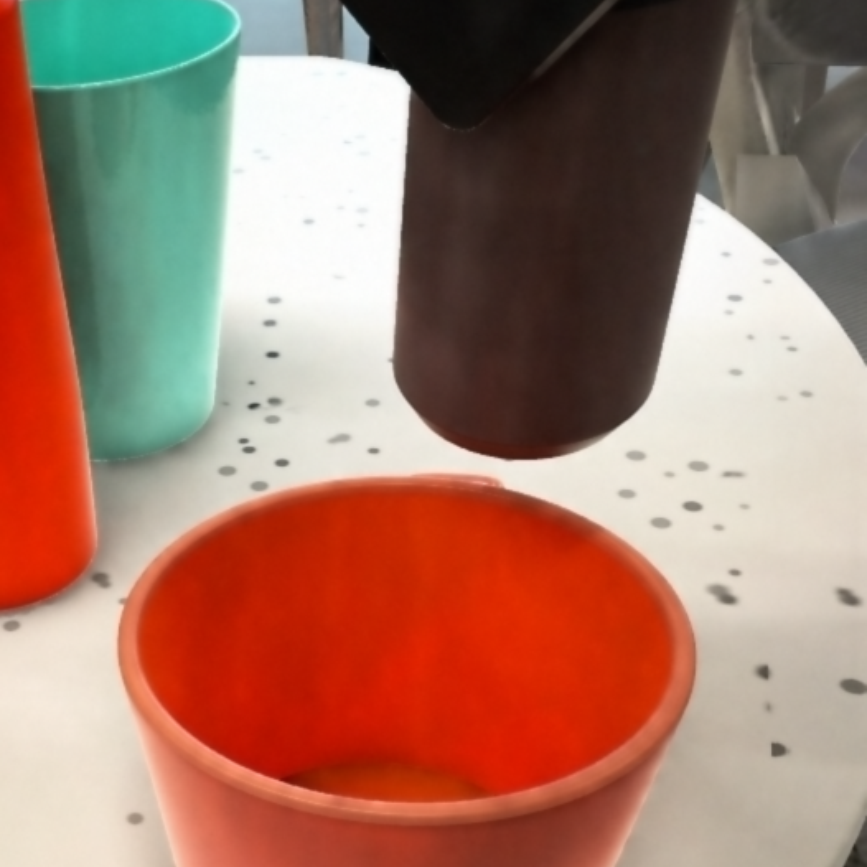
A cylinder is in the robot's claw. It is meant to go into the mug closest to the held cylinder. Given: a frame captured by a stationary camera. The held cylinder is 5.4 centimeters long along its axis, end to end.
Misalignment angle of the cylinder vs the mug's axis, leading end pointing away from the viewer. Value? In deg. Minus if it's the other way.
9

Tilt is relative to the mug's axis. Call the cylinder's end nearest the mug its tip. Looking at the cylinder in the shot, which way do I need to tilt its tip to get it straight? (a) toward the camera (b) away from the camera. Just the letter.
a

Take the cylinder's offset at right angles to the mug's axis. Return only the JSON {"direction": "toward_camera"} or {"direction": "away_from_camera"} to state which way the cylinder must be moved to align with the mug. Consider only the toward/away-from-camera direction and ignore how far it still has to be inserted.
{"direction": "toward_camera"}

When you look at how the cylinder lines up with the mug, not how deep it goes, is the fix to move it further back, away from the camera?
No

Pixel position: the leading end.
(517, 392)

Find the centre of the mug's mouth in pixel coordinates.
(395, 624)

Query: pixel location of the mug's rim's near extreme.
(370, 804)

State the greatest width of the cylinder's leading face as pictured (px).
232 px

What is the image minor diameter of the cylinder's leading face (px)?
140 px

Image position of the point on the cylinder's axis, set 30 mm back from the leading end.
(552, 146)

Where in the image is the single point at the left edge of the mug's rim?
(141, 602)

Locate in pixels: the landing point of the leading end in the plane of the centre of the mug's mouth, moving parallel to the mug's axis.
(506, 483)
